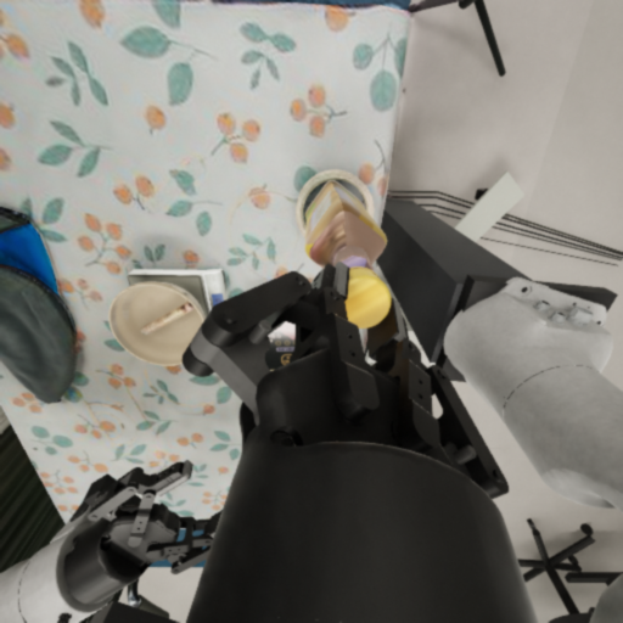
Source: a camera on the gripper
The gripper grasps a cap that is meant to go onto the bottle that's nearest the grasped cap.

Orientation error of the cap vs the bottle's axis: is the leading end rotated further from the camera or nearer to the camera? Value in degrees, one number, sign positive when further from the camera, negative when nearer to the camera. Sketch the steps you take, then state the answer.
If it were straight, the cap would be seen about 27° from end-on
It's seen about 19° from end-on
Its back end leans 27 - 19 = 8° nearer to the camera, so its leading end points further from the camera
=> 8
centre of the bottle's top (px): (354, 271)
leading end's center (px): (356, 292)
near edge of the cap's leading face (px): (348, 268)
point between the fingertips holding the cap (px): (358, 297)
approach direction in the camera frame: [-0.01, -0.48, 0.88]
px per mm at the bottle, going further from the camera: 1.3
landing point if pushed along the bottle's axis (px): (350, 271)
